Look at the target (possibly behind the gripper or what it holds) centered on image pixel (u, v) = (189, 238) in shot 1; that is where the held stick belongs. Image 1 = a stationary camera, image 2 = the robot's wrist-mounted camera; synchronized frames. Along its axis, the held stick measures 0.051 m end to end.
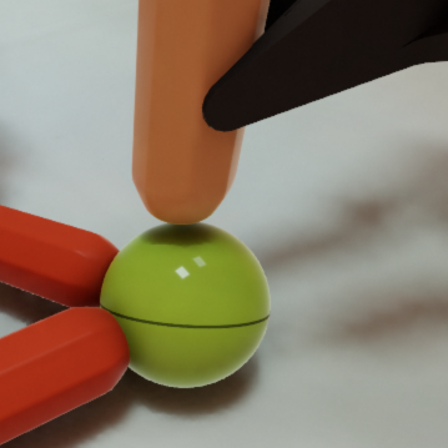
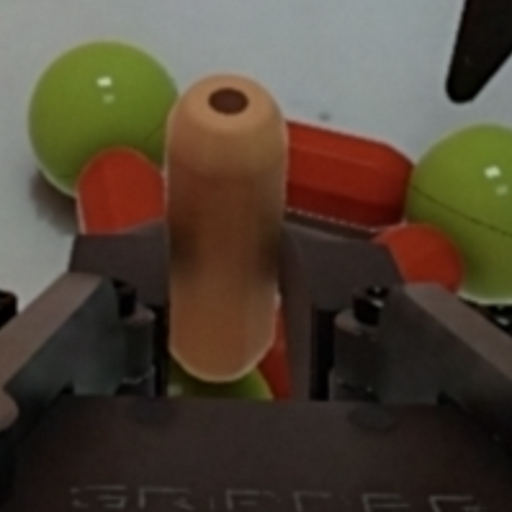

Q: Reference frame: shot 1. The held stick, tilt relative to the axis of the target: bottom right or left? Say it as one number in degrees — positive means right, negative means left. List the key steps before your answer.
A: Bottom at (179, 207)
30 mm back along its center line: (199, 36)
If it were straight, that would be at (193, 38)
The difference has a component of 6.1 px right
At about 6.75 px/mm, that's 6.1 / 6.75 = 0.9 mm
Its tail end leans asin(0.9 / 30) = 2° that way, so its bottom points left
Final answer: -2

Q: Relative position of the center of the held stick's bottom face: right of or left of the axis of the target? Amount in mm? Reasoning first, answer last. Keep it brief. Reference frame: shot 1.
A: Bottom at (179, 207), target at (189, 238)
Gap along the axis ≈ 2.7 mm
Pushed straight on, it lands at (178, 218)
Its miss has a component of 12.6 px left
Scale that way ≈ 5.34 px/mm
Offset = 12.6 / 5.34 = 2.4 mm
Final answer: 2.4 mm left

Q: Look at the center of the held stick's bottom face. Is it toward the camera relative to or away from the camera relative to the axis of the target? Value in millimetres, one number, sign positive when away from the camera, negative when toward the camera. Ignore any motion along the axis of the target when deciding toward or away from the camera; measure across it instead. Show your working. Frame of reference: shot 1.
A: Shot 1: bottom at (179, 207), target at (189, 238)
Shot 2: bottom at (216, 350), target at (176, 358)
Let g be the gap along the axis, d the offset away from shot 1's camera, and s the offset to the right in shot 1
s ≈ -2.4 mm
In shot 1 it looks 5.7 mm out along the axis: 0.8 g + 0.6 d + 0.01 s = 5.7
In shot 2 it looks 6.4 mm across the axis (right is positive): 0.88 d - 0.47 s = 6.4
Solving: g = 2.7 mm, d = 6.0 mm
Final answer: +6.0

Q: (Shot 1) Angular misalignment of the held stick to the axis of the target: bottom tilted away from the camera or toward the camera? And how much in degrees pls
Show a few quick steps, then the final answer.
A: Bottom at (179, 207)
30 mm back along its center line: (199, 36)
If it were straight, that would be at (193, 38)
The difference has a component of 1.9 px away from the camera
At about 2.31 px/mm, that's 1.9 / 2.31 = 0.8 mm
Its tail end leans asin(0.8 / 30) = 2° that way, so its bottom points toward the camera
Final answer: 2 degrees toward
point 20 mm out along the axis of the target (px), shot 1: (199, 136)
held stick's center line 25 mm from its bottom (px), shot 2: (222, 233)
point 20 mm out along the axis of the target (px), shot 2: (178, 263)
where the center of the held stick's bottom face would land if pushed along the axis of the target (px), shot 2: (216, 363)

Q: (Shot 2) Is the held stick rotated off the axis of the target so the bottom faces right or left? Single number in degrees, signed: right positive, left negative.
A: -1
